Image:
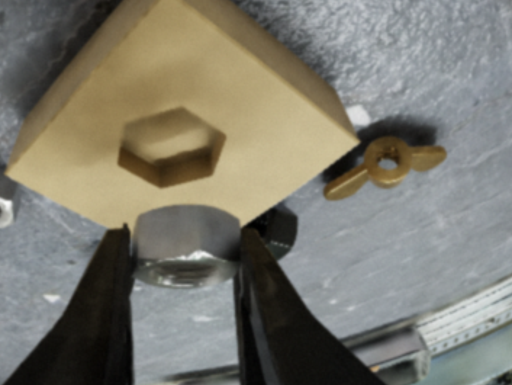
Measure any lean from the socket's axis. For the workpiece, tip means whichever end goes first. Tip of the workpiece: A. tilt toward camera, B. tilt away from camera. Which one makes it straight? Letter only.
B

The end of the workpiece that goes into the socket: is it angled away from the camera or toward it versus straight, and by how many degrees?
Toward the camera, 12°

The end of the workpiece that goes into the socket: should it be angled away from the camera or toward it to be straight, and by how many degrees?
Away from the camera, 12°

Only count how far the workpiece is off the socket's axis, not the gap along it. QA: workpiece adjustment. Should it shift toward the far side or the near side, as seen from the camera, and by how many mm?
Near side, 5.7 mm

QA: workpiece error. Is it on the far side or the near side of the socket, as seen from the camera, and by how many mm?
Far side, 5.7 mm

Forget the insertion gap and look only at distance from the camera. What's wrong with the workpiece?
Too far from the camera.

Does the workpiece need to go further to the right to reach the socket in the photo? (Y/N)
N
